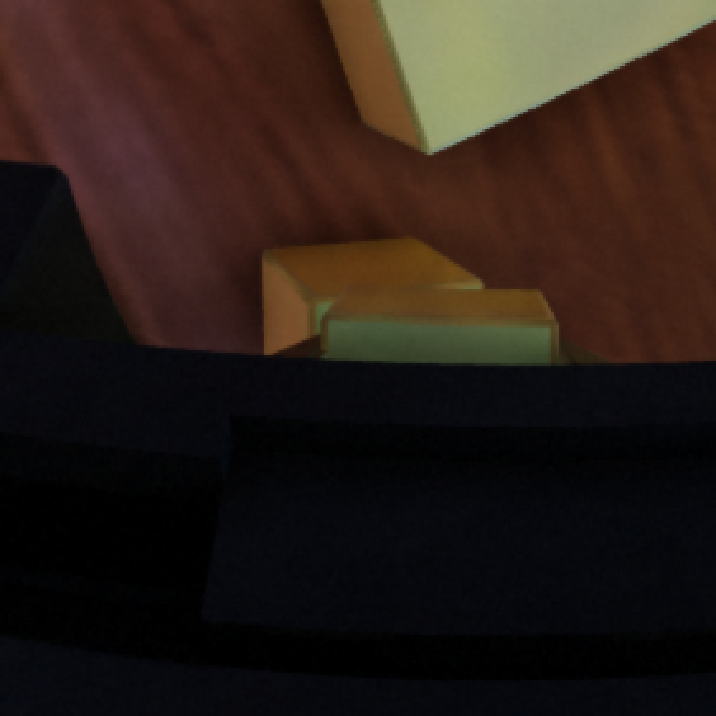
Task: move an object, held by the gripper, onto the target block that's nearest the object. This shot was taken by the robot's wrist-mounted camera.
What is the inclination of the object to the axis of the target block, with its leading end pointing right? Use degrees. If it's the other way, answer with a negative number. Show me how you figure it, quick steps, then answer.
Leading end at (441, 386)
10 mm back along its center line: (441, 401)
If it were straight, that would be at (470, 411)
The difference has a component of 26.5 px left
At about 6.78 px/mm, that's 26.5 / 6.78 = 3.9 mm
Its rear end leans asin(3.9 / 10) = 23° that way, so its leading end points right
Final answer: +23

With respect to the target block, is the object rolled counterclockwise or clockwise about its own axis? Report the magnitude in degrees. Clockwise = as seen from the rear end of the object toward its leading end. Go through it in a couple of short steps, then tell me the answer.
Across its leading end, its midline runs from (342, 383) to (541, 386)
Matched to the target block, that would run from (342, 387) to (541, 382)
So it's rolled about 3° clockwise
Final answer: clockwise, 3 degrees

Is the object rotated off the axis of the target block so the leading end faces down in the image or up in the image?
down

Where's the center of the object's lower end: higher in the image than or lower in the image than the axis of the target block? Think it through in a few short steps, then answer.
Leading end at (441, 386), target block at (400, 373)
Gap along the axis ≈ 16.3 mm
Pushed straight on, it lands at (401, 350)
Its miss has a component of 23.6 px up in the image
Scale that way ≈ 5.7 px/mm
Offset = 23.6 / 5.7 = 4.1 mm
Final answer: higher
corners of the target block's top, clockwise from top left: (308, 297), (486, 277), (484, 440), (312, 467)
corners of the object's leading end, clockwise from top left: (343, 283), (543, 287), (538, 483), (340, 479)
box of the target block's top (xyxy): [308, 277, 486, 467]
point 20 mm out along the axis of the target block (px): (451, 420)
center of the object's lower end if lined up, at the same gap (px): (440, 411)
